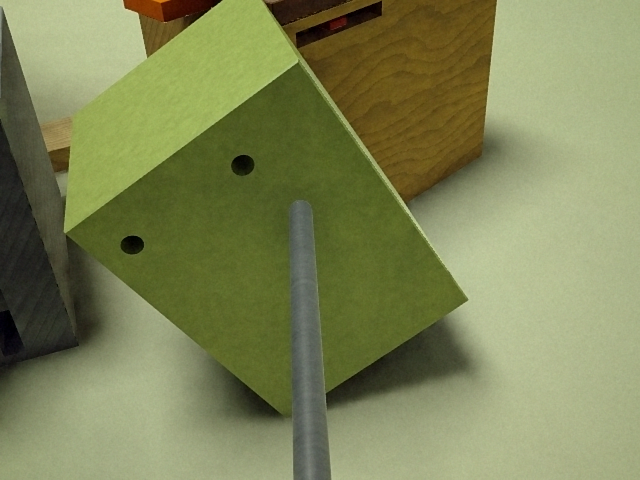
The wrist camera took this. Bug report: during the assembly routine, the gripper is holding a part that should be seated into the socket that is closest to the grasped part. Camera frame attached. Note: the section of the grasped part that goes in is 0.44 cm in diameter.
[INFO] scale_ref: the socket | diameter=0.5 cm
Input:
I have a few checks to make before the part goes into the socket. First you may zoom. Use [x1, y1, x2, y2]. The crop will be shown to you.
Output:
[170, 110, 370, 310]
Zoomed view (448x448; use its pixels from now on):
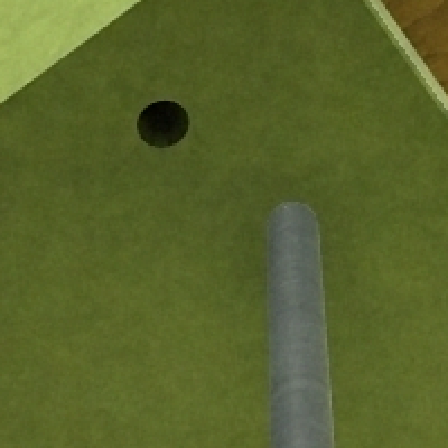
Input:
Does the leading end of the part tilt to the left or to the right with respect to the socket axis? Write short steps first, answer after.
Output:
Leading end at (292, 214)
20 mm back along its center line: (297, 344)
If it were straight, that would be at (351, 351)
The difference has a component of 48.0 px to the left
At about 13.26 px/mm, that's 48.0 / 13.26 = 3.6 mm
Its back end leans asin(3.6 / 20) = 10° that way, so its leading end points to the right
So: Right
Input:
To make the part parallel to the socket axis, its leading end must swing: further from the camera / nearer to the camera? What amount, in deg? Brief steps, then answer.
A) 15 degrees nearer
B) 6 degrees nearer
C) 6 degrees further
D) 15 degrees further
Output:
Leading end at (292, 214)
20 mm back along its center line: (297, 344)
If it were straight, that would be at (351, 351)
The difference has a component of 22.0 px nearer to the camera
At about 10.27 px/mm, that's 22.0 / 10.27 = 2.1 mm
Its back end leans asin(2.1 / 20) = 6° that way, so its leading end points further from the camera
So: B
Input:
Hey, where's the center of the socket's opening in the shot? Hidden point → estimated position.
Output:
(163, 124)
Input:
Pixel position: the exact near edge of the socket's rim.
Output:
(154, 102)
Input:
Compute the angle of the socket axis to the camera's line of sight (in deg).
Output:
30 degrees
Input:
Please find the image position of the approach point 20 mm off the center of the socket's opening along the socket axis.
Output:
(201, 235)
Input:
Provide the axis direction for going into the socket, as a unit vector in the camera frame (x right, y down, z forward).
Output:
[-0.25, -0.56, 0.79]
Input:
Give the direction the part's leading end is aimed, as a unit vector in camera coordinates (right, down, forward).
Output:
[-0.05, -0.53, 0.85]
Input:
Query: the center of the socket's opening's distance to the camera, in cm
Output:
15.0 cm
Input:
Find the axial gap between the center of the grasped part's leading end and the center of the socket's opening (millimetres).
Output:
19.4 mm
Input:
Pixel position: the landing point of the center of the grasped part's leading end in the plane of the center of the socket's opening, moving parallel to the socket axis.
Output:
(246, 109)
